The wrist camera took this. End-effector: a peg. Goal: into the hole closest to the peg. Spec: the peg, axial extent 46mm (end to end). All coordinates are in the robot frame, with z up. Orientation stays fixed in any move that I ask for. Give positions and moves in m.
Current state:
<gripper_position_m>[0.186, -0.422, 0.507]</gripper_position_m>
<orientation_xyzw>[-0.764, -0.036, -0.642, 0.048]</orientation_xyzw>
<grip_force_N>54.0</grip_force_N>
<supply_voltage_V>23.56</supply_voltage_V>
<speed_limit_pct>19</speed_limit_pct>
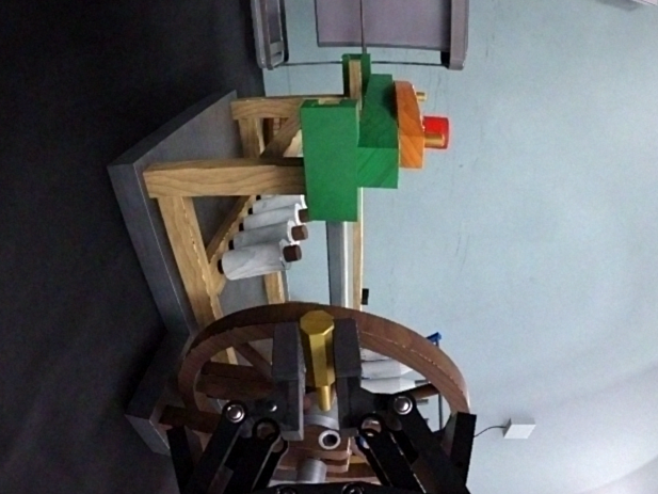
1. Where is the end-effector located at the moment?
[0.186, -0.422, 0.507]
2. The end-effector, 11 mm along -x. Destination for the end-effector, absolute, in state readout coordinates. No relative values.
[0.175, -0.422, 0.507]
